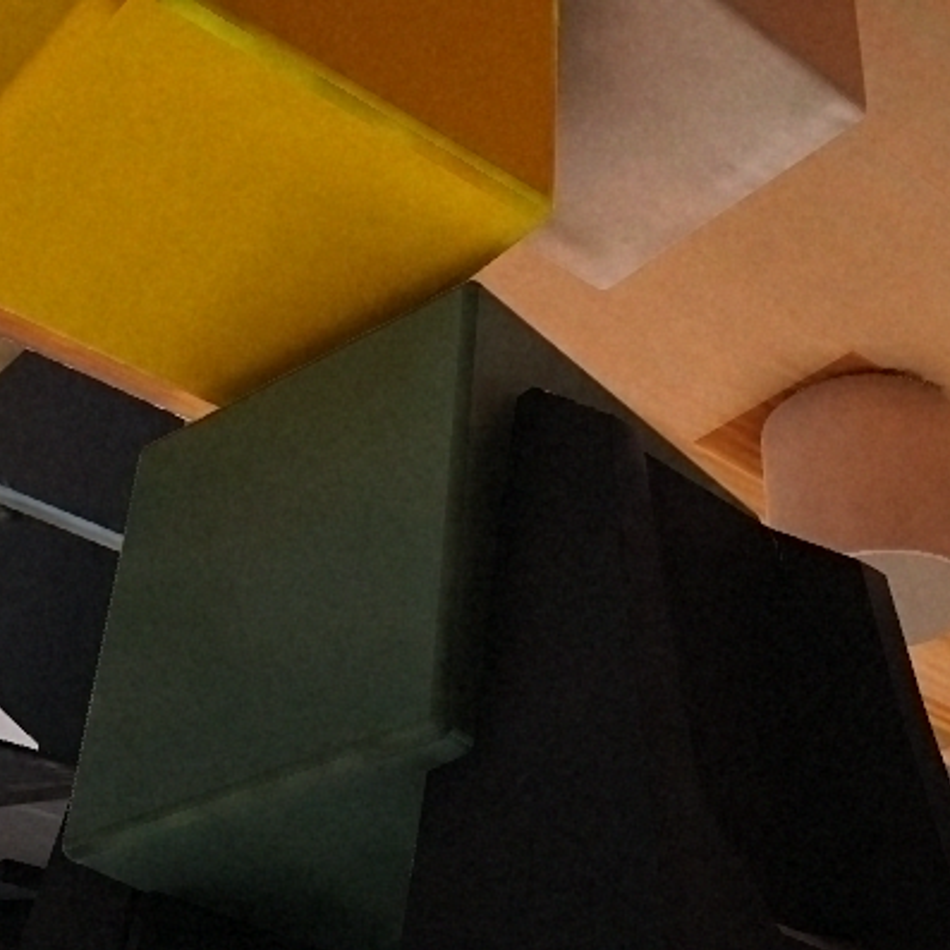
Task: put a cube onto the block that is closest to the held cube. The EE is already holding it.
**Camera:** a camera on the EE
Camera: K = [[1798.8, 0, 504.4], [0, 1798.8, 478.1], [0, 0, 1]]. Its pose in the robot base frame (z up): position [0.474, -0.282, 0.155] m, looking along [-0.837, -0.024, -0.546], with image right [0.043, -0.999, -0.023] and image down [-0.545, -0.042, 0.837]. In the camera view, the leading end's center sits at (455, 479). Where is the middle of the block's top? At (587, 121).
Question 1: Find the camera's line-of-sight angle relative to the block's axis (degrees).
45.6 degrees
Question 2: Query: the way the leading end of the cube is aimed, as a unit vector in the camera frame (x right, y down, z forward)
[0.05, -0.82, 0.57]
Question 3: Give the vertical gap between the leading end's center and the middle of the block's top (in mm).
33 mm
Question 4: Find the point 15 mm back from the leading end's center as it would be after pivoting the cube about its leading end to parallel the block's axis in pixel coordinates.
(446, 686)
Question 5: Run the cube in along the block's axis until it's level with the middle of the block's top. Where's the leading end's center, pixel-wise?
(471, 115)
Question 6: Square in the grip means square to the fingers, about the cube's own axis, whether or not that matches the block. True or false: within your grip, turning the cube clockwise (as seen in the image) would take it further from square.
True
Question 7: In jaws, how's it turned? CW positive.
+8.6°
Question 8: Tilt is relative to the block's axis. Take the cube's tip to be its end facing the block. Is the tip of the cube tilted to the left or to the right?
The tip is tilted to the right.
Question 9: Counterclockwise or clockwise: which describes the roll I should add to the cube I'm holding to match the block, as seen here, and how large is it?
Counterclockwise, 9.6°.
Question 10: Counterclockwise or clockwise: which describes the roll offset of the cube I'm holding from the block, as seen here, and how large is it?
Clockwise, 9.6°.
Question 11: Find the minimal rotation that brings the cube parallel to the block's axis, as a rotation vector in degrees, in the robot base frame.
[2, -2, 0]
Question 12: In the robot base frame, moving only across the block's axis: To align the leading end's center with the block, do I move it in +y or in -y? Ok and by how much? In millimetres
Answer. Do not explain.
-y, 9 mm
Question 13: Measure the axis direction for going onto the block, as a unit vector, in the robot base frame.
[0.00, 0.00, -1.00]
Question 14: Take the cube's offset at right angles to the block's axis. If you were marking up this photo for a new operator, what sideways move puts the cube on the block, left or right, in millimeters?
Right, 9 mm
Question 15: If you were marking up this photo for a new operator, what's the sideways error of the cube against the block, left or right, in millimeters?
Left, 9 mm
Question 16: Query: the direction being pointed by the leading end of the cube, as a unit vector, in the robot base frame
[-0.03, -0.03, -1.00]
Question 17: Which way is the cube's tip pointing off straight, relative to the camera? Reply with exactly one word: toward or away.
away
